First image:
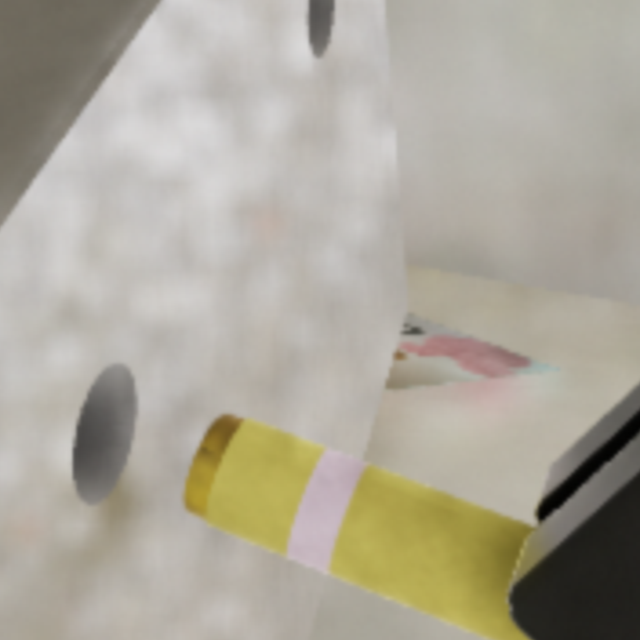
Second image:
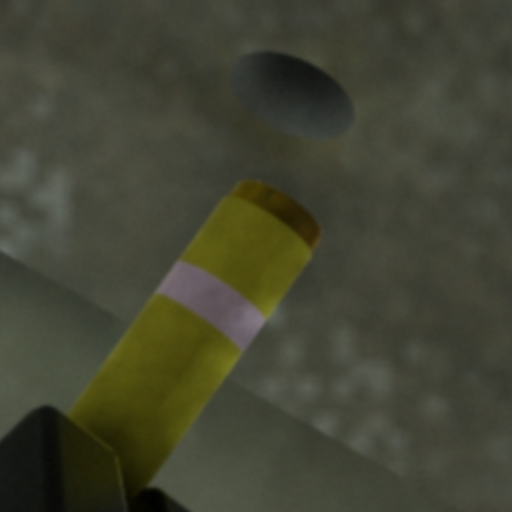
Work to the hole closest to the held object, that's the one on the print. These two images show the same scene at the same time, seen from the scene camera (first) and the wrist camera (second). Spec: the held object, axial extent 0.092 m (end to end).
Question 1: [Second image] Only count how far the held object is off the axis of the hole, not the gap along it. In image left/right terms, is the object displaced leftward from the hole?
No
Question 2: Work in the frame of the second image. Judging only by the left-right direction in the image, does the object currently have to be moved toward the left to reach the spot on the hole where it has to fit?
Yes
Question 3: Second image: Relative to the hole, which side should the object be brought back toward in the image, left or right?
Left
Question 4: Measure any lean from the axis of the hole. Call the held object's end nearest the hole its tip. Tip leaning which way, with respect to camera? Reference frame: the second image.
Toward the camera.
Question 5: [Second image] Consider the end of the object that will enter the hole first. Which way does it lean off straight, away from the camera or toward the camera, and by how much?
Toward the camera, 11°
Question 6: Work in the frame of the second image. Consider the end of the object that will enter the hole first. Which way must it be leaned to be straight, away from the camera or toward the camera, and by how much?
Away from the camera, 11°
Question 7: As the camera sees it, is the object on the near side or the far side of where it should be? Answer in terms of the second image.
the far side
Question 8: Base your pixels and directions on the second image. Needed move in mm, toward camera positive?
7 mm
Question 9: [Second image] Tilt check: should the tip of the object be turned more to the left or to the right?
left
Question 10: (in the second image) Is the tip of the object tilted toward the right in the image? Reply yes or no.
yes
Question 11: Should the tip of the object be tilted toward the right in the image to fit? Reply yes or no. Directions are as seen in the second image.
no
